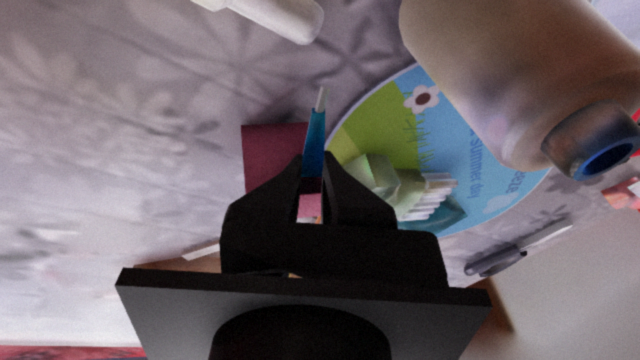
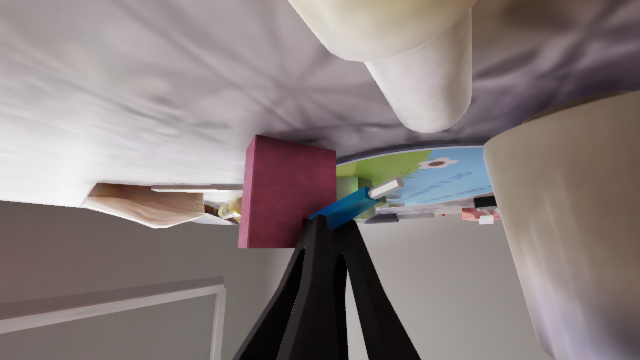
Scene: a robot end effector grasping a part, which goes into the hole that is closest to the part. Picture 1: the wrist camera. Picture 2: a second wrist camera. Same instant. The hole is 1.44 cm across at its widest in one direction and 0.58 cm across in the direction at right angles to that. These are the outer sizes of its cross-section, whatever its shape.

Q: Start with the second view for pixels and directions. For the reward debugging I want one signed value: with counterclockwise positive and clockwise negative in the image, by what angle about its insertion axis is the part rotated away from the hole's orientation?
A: -12.0°

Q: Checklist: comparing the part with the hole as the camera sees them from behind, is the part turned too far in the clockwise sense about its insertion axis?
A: Yes

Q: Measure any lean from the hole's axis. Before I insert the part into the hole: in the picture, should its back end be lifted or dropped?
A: Dropped

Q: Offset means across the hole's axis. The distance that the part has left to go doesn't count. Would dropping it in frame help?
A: No

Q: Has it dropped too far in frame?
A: Yes

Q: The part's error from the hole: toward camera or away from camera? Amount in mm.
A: Away from camera, 2 mm.

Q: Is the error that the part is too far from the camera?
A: Yes

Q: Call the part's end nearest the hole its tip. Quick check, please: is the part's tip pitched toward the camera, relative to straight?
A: Yes

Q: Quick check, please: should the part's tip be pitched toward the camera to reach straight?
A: No

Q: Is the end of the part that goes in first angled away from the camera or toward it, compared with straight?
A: toward
